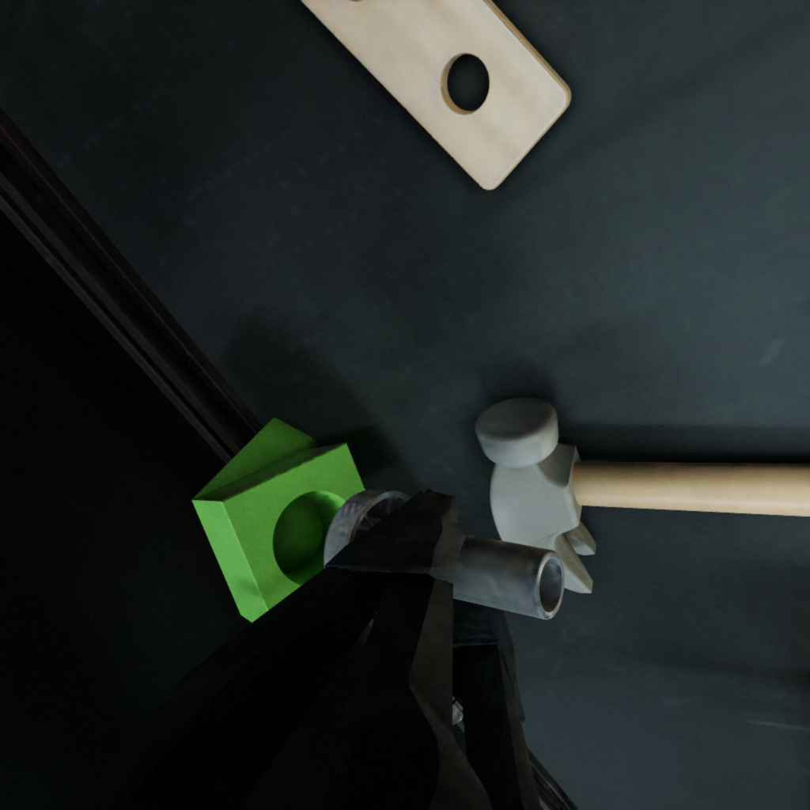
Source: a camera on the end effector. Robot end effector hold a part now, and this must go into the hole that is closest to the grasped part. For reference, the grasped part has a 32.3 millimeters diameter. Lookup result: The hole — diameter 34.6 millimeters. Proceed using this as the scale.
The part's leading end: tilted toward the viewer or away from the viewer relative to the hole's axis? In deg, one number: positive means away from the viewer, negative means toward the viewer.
-15.1
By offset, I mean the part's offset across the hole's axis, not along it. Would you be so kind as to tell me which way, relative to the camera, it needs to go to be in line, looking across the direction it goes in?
Away from the camera
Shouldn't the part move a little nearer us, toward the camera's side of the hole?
No
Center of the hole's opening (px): (318, 537)
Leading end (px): (364, 545)
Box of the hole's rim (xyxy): [272, 490, 358, 587]
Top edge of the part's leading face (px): (375, 490)
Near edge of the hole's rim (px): (274, 530)
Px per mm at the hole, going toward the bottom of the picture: 2.8
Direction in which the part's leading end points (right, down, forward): [-0.75, 0.04, 0.66]
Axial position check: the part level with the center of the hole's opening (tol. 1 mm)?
No
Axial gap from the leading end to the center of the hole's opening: 48.8 mm
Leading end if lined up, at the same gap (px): (388, 550)
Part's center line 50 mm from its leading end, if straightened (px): (489, 567)
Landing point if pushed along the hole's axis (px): (298, 534)
